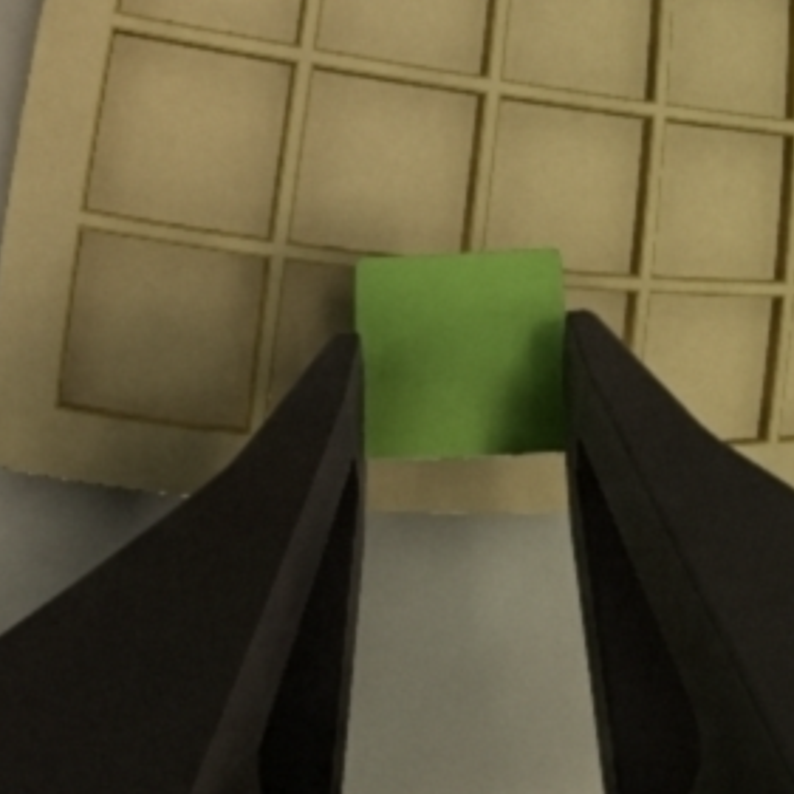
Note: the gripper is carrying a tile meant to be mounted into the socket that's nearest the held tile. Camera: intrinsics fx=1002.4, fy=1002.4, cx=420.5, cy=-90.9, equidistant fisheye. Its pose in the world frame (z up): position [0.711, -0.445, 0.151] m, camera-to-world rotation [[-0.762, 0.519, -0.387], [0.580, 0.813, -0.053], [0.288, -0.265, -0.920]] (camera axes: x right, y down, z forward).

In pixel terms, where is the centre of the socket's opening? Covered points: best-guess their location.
(367, 357)
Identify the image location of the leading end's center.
(462, 357)
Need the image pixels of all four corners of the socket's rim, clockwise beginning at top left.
(287, 260), (464, 280), (443, 446), (265, 434)
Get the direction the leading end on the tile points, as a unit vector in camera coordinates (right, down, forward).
[0.10, 0.54, 0.83]
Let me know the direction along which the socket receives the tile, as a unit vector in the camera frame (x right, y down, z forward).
[-0.29, 0.26, 0.92]
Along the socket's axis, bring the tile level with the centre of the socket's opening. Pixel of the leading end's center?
(402, 329)
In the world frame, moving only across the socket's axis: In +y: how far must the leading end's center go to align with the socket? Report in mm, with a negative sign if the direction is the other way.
0.0
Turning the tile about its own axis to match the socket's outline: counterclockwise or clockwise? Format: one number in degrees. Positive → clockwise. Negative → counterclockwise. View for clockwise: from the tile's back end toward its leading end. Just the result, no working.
+6.5
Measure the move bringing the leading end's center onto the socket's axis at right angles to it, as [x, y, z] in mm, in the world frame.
[6.7, 0.0, 0.0]
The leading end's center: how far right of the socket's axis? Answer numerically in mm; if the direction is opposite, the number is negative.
+5.3
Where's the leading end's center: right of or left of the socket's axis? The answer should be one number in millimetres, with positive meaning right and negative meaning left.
+5.3
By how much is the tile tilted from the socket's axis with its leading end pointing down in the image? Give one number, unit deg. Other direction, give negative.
+17.0
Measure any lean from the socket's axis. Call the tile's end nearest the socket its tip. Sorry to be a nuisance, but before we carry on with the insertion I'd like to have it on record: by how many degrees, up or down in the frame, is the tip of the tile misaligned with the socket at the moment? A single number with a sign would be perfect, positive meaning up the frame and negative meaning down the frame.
-17.0°
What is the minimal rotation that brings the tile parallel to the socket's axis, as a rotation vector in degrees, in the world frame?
[-27, -7, 0]
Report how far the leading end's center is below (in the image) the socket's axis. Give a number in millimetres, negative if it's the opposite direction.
-4.1
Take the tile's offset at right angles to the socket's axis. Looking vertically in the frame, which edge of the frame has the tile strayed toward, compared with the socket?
The top edge
